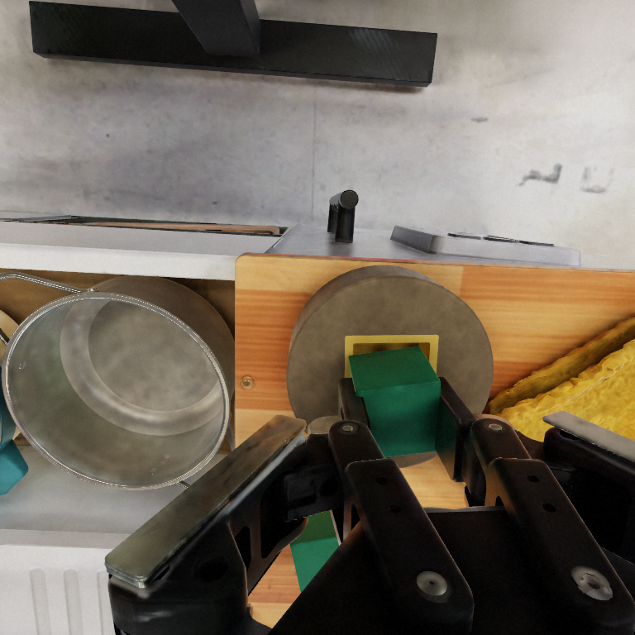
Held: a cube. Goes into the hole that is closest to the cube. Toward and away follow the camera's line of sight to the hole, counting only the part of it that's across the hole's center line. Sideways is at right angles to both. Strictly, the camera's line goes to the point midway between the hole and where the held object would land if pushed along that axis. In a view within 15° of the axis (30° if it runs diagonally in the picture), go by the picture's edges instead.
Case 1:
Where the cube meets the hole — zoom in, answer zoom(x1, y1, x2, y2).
zoom(320, 280, 490, 450)
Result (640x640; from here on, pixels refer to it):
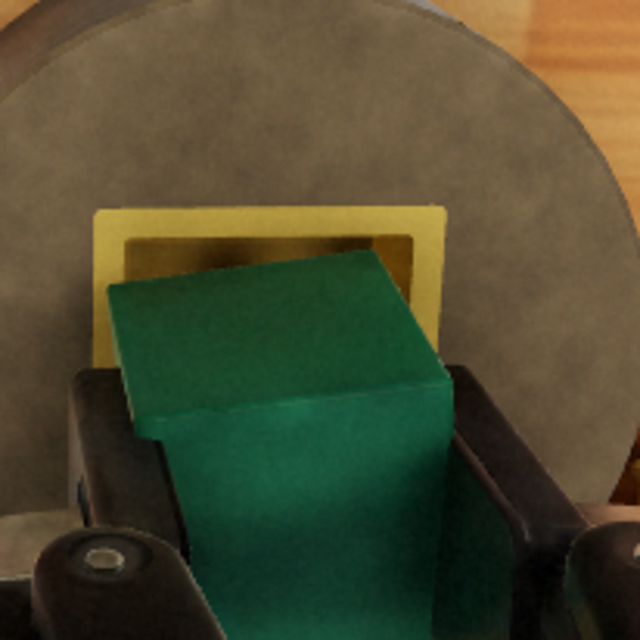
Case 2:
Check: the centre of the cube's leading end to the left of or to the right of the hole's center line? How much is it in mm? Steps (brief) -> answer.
Leading end at (250, 383), hole at (264, 372)
Gap along the axis ≈ 1.7 mm
Pushed straight in, it lands at (247, 377)
Its miss has a component of 16.9 px left
Scale that way ≈ 9.02 px/mm
Offset = 16.9 / 9.02 = 1.9 mm
So: 1.9 mm left
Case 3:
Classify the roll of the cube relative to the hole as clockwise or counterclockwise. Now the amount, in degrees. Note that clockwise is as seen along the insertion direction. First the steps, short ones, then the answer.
Across its leading end, its midline runs from (119, 400) to (382, 366)
Matched to the hole, that would run from (118, 385) to (382, 381)
So it's rolled about 7° counterclockwise
So: 7 degrees counterclockwise
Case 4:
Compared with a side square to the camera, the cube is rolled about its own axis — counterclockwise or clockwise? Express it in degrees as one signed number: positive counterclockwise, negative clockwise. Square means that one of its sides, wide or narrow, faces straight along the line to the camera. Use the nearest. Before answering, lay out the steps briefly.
Across its leading end, its midline runs from (119, 400) to (382, 366)
Square to the camera, that would run from (125, 425) to (377, 341)
So it's rolled about 13° clockwise
So: -13
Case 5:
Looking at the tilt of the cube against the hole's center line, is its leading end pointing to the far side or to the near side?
Near side
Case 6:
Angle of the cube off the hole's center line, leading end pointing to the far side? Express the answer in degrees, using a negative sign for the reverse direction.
-5
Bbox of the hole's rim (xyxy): [119, 234, 414, 504]
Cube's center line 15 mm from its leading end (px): (276, 455)
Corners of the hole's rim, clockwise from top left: (124, 237), (414, 234), (397, 501), (119, 504)
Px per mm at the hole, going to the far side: 8.3
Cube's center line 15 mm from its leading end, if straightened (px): (275, 442)
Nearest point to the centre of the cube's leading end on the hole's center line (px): (267, 378)
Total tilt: 6 degrees
